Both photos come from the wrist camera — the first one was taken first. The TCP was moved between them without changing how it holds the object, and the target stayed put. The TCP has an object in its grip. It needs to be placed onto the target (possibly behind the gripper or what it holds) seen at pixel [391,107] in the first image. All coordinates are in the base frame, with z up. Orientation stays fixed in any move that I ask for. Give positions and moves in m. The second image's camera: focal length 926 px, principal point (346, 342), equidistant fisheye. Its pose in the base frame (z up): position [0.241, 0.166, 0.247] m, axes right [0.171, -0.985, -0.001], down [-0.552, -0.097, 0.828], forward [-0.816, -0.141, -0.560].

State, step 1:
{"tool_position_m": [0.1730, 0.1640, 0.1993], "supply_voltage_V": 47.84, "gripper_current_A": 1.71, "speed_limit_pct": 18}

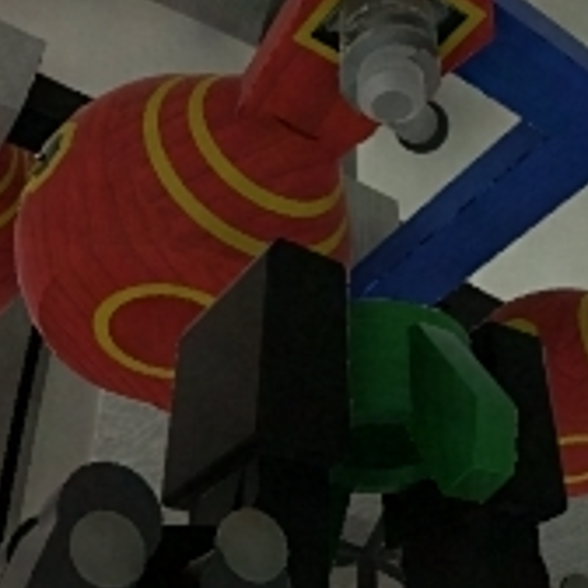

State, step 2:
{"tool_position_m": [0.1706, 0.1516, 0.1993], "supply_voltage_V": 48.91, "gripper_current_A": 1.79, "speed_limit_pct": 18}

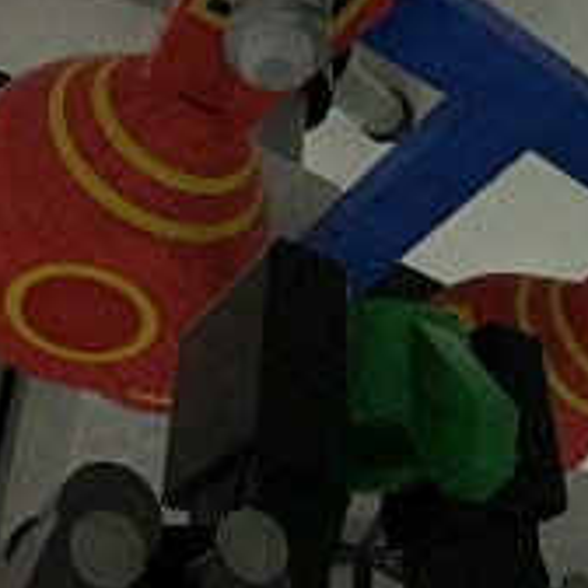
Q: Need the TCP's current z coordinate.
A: 0.1993 m
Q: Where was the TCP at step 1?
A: [0.1730, 0.1640, 0.1993]
